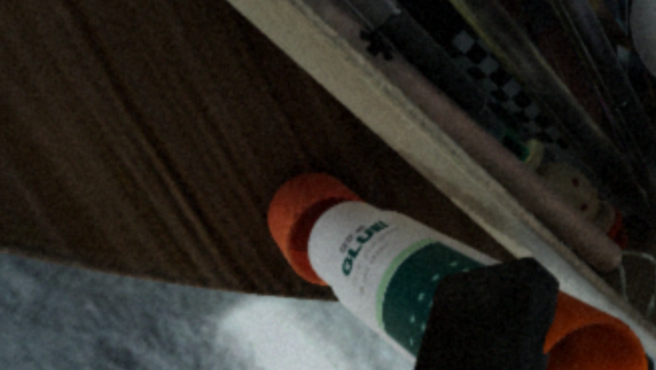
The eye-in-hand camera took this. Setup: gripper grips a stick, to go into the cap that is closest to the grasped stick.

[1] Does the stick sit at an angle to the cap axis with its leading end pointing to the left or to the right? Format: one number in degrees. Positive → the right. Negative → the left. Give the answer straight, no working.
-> -4.5

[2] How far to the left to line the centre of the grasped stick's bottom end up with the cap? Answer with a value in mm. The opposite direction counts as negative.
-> 3

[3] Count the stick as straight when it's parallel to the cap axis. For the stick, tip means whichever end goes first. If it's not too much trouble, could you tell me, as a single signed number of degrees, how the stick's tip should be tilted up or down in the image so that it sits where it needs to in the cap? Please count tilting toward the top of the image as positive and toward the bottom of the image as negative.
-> +4.2°

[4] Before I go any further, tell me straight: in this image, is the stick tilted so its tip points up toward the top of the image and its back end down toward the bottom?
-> No
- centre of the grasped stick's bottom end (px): [350, 244]
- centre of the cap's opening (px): [333, 239]
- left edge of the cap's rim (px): [289, 246]
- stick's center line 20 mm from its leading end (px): [380, 263]
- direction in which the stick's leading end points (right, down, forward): [-0.48, -0.15, 0.87]
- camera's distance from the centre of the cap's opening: 20.9 cm
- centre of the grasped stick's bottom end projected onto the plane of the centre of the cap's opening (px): [345, 238]
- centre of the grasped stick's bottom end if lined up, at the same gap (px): [338, 245]
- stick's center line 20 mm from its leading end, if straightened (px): [374, 270]
